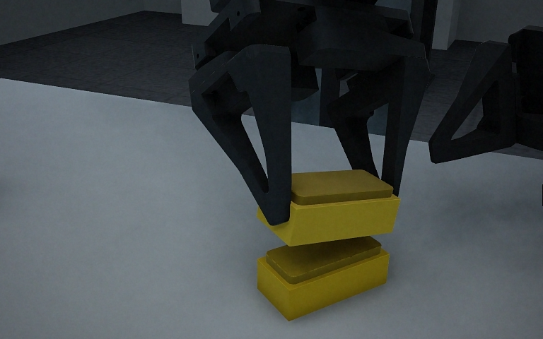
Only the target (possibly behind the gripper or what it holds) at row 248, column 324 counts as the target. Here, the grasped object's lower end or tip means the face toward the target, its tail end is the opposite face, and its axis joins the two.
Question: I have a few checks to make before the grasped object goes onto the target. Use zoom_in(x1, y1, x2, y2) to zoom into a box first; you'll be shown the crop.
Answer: zoom_in(180, 109, 410, 339)
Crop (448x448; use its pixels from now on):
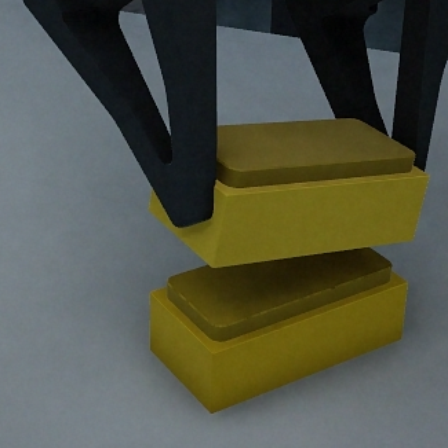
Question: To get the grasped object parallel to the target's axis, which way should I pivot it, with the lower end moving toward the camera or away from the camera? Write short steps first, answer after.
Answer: If it were straight, the grasped object would be seen about 60° from end-on
It's seen about 66° from end-on
Its tail end leans 66 - 60 = 6° away from the camera, so its lower end points toward the camera
Answer: Away
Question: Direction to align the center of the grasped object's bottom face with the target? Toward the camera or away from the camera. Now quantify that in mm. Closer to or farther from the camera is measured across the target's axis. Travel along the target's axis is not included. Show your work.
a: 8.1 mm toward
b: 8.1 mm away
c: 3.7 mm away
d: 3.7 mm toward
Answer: Lower end at (282, 226), target at (281, 271)
Gap along the axis ≈ 16.3 mm
Pushed straight on, it lands at (279, 279)
Its miss has a component of 7.5 px toward the camera
Scale that way ≈ 2.02 px/mm
Offset = 7.5 / 2.02 = 3.7 mm
Answer: c
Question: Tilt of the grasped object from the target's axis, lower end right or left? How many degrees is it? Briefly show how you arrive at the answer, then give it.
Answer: Lower end at (282, 226)
20 mm back along its center line: (297, 155)
If it were straight, that would be at (286, 157)
The difference has a component of 10.9 px right
At about 3.97 px/mm, that's 10.9 / 3.97 = 2.7 mm
Its tail end leans asin(2.7 / 20) = 8° that way, so its lower end points left
Answer: Left, 8°
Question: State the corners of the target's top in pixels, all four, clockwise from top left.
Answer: (160, 277), (336, 222), (398, 265), (216, 329)
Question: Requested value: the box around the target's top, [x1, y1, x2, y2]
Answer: [160, 222, 398, 329]
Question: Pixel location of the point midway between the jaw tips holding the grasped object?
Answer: (303, 213)
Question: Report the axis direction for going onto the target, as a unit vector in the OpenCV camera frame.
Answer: [-0.01, 0.91, 0.42]
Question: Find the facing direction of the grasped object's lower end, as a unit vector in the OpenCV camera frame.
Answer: [-0.16, 0.93, 0.34]
